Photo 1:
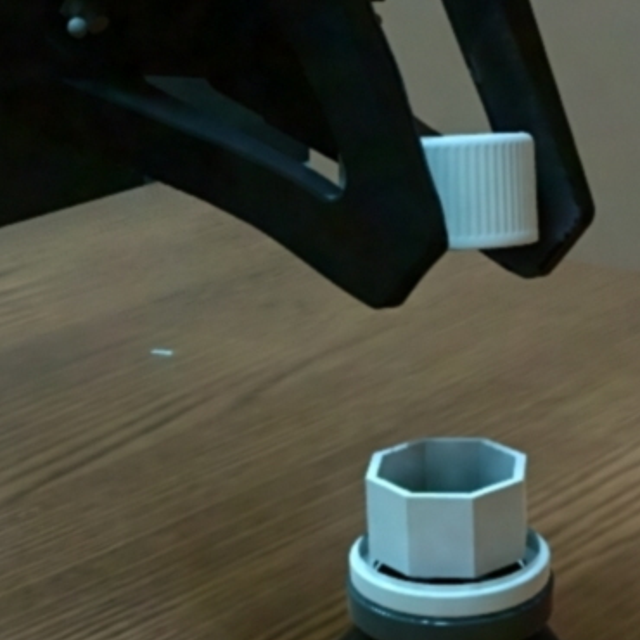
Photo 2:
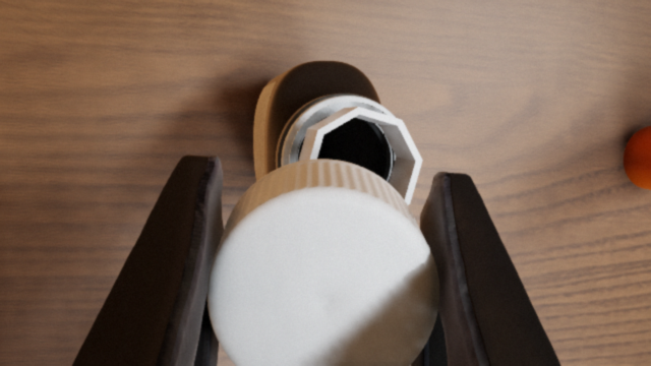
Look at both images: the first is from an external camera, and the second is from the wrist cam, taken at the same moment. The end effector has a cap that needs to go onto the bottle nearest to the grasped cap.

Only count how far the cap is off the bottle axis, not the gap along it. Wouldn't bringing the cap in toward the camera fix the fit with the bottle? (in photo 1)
Yes

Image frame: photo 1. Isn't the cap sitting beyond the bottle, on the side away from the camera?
Yes

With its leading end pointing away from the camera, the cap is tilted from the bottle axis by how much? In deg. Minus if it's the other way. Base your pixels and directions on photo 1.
-12

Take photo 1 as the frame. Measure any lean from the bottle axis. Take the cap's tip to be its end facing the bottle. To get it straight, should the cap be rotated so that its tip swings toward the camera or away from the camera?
Away from the camera

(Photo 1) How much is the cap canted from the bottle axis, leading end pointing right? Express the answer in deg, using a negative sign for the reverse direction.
0

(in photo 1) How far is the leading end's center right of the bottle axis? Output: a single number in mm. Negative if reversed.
-0.2

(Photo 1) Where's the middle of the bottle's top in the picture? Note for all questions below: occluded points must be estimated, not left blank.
(446, 466)

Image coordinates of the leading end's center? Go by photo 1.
(438, 244)

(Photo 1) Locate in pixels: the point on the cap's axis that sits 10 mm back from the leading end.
(436, 177)

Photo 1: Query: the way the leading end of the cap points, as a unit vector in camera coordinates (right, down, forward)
[0.05, 0.98, 0.17]

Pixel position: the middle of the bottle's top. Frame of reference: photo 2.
(365, 167)

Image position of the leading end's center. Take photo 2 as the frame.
(321, 256)

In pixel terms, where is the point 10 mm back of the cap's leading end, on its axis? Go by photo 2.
(323, 283)

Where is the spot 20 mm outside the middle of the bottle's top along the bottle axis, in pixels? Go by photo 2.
(396, 178)

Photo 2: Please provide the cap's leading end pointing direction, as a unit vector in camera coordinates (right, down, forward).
[-0.03, -0.23, 0.97]

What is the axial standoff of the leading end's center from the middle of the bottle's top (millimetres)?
28.7 mm

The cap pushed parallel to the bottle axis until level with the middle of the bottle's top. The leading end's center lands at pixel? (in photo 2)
(293, 221)

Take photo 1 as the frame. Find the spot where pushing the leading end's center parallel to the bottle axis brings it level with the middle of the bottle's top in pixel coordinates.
(443, 422)

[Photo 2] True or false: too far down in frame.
True

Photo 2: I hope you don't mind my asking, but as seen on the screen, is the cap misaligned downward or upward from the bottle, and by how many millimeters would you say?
Downward, 10.3 mm

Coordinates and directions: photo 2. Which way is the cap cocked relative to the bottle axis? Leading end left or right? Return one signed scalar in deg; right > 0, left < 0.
10
